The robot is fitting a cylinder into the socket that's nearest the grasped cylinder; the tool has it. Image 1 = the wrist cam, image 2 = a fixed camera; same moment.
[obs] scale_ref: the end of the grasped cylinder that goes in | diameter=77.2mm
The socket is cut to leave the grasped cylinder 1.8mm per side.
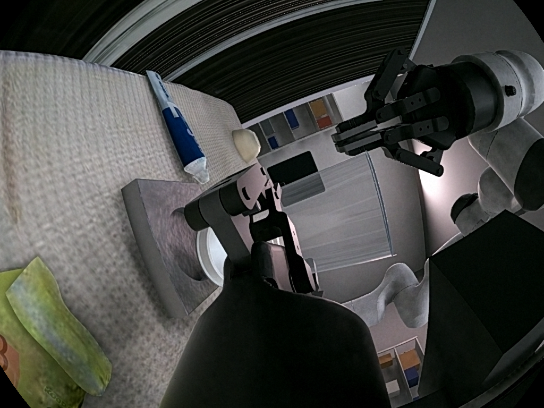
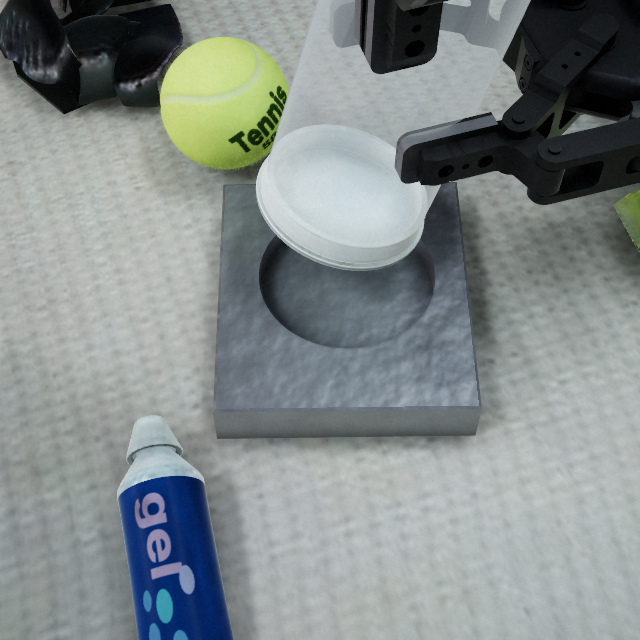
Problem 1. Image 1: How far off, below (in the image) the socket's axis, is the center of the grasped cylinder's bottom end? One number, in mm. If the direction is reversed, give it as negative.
+17
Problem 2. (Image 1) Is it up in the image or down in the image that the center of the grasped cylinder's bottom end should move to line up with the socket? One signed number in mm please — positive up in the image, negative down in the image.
+17
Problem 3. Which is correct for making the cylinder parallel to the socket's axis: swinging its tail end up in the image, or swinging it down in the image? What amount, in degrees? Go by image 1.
4° up
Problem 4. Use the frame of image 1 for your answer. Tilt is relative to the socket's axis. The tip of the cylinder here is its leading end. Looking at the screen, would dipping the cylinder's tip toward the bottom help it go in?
Yes
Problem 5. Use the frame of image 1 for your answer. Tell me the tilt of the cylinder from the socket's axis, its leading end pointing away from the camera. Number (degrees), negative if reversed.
+15
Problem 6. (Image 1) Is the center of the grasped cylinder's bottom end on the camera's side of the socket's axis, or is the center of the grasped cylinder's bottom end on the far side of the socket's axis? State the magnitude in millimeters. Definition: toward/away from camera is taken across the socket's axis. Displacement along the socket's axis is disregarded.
4 mm to the far side
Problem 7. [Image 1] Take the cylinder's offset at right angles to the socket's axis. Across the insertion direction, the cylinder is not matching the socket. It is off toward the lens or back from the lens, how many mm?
Back from the lens, 4 mm.
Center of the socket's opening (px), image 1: (194, 243)
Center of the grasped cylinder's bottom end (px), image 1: (224, 249)
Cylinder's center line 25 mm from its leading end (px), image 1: (243, 245)
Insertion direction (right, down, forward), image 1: [-0.91, 0.36, 0.19]
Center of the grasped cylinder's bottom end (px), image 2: (340, 203)
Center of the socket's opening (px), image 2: (347, 274)
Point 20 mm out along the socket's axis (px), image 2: (347, 247)
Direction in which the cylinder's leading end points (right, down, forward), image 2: [-0.26, 0.60, 0.76]
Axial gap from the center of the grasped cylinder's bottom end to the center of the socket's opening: 30 mm
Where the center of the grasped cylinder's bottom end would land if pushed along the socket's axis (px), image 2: (339, 245)
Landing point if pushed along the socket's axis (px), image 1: (201, 257)
